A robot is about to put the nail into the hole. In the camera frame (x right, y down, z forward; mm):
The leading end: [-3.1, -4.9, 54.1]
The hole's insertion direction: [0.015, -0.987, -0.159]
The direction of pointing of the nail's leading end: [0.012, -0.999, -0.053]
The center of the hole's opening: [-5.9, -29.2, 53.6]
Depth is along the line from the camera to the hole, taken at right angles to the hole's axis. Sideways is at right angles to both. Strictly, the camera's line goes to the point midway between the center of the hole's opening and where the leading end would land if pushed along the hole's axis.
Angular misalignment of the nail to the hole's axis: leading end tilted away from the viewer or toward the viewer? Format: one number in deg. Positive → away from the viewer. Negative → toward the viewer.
6
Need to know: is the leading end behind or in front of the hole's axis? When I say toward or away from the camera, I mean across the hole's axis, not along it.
In front
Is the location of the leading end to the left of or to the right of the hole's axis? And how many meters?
Right, 0.0028 m
